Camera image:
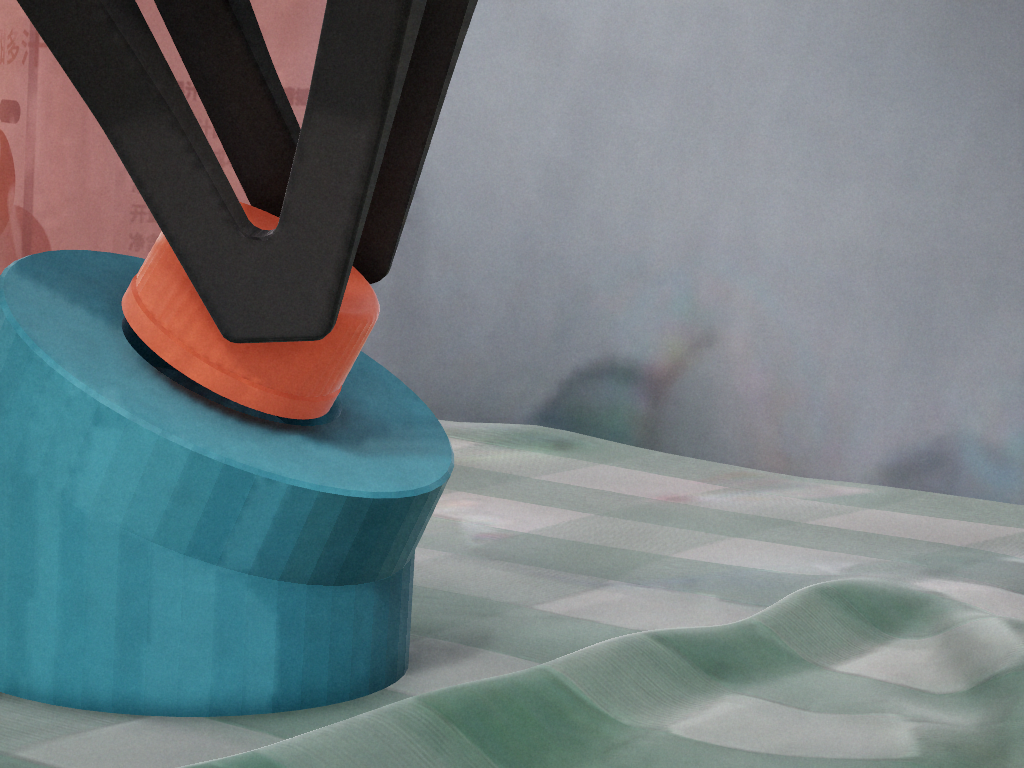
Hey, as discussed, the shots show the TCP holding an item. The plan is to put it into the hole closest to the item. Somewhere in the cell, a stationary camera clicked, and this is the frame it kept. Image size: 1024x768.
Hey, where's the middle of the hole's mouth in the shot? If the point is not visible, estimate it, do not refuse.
x=233, y=364

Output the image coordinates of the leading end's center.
x=228, y=351

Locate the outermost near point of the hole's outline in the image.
x=216, y=402

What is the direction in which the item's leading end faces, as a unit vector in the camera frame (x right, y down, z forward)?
[-0.49, 0.82, 0.30]

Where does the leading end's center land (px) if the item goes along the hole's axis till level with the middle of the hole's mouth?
x=218, y=373

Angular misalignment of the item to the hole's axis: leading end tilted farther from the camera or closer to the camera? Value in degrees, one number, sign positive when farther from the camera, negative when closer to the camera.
1

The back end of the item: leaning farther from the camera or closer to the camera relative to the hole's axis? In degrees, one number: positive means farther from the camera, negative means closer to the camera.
-1

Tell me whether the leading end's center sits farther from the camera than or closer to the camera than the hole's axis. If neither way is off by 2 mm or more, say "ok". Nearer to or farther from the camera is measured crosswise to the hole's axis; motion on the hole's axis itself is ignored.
Closer

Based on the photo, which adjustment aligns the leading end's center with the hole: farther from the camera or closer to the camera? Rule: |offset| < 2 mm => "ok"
Farther

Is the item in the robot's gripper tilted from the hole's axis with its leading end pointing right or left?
Left
